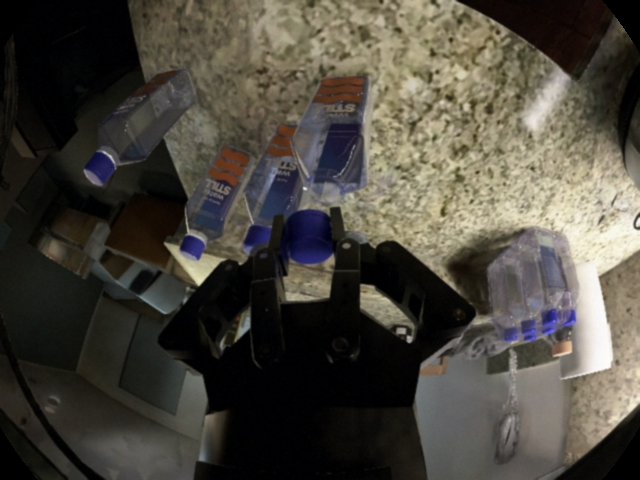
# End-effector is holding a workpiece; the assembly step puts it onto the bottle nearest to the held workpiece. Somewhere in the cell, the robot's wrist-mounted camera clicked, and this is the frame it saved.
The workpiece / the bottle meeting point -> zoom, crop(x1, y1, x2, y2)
crop(260, 180, 370, 290)
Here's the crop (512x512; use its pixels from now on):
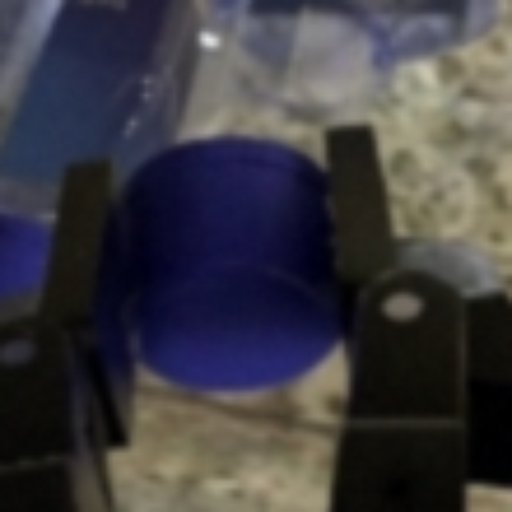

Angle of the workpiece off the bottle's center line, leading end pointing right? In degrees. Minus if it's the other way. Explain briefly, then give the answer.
Leading end at (227, 210)
20 mm back along its center line: (233, 326)
If it were straight, that would be at (196, 330)
The difference has a component of 34.5 px right
At about 7.45 px/mm, that's 34.5 / 7.45 = 4.6 mm
Its tail end leans asin(4.6 / 20) = 13° that way, so its leading end points left
Answer: -13

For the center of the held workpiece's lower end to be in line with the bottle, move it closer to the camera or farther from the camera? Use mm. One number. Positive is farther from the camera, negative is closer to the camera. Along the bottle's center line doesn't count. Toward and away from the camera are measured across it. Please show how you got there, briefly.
Leading end at (227, 210), bottle at (272, 152)
Gap along the axis ≈ 12.9 mm
Pushed straight on, it lands at (245, 140)
Its miss has a component of 4.9 px closer to the camera
Scale that way ≈ 3.97 px/mm
Offset = 4.9 / 3.97 = 1.2 mm
Answer: 1.2

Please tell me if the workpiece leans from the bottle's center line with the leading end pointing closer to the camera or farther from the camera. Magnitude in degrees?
Farther, 7 deg

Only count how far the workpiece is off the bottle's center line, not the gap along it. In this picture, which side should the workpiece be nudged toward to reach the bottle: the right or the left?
It should be nudged toward the right.

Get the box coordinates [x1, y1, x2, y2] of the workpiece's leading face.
[118, 136, 337, 275]

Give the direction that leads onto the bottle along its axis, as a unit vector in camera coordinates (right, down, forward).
[0.19, -0.84, 0.51]

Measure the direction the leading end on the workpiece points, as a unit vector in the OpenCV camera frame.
[-0.06, -0.81, 0.58]

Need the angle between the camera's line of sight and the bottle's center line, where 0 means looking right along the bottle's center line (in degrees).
54 deg
